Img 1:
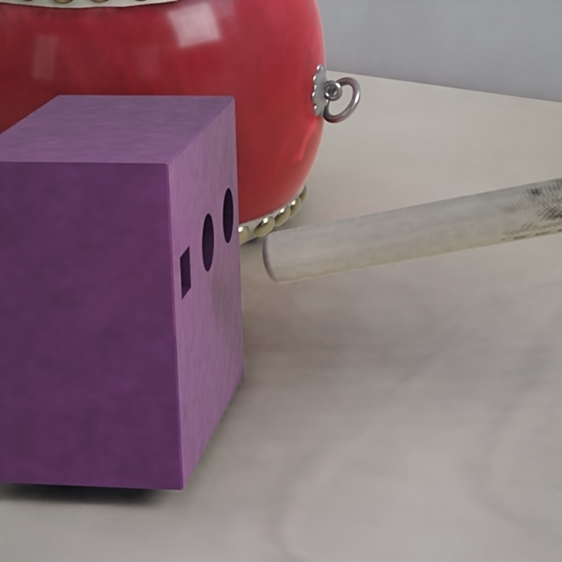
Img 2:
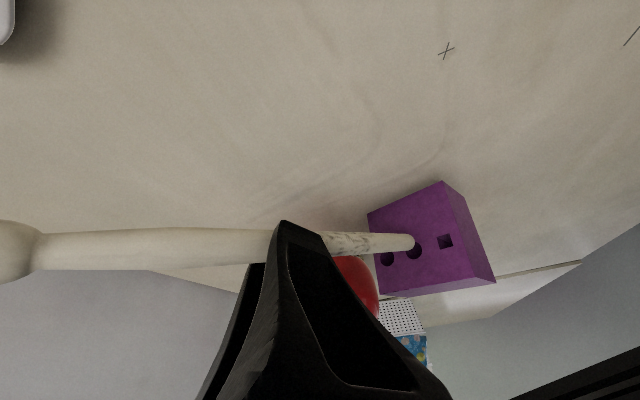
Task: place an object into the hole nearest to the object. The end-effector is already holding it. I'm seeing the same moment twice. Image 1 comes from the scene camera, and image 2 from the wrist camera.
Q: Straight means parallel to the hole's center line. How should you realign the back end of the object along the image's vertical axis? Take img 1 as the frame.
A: Tilt it down
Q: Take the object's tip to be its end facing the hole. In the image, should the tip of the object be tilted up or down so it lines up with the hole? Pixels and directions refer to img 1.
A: up
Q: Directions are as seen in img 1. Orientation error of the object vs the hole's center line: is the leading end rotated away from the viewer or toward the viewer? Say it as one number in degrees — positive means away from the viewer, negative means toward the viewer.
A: 6
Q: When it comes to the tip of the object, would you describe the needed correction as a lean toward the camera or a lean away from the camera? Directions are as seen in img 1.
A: Toward
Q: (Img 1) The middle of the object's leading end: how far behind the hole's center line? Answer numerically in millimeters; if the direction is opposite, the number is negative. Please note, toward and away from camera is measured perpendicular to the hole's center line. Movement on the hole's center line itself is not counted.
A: -3.9
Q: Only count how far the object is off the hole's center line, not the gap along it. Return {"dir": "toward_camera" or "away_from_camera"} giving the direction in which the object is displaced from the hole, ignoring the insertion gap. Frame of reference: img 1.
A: {"dir": "toward_camera"}
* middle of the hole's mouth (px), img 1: [208, 242]
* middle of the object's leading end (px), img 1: [267, 259]
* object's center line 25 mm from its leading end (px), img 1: [358, 242]
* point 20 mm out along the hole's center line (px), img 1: [281, 243]
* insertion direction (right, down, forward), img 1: [-0.99, -0.02, 0.16]
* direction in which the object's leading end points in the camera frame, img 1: [-0.95, 0.17, 0.27]
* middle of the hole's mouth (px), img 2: [413, 250]
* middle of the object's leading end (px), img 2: [407, 242]
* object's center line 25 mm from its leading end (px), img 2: [394, 242]
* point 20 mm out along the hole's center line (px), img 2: [401, 246]
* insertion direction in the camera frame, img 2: [0.74, 0.29, 0.61]
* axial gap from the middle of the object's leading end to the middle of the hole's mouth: 16.9 mm
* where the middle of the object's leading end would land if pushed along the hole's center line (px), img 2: [417, 245]
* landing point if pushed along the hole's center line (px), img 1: [204, 258]
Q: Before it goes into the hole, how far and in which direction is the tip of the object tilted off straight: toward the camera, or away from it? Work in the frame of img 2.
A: 9° away from the camera
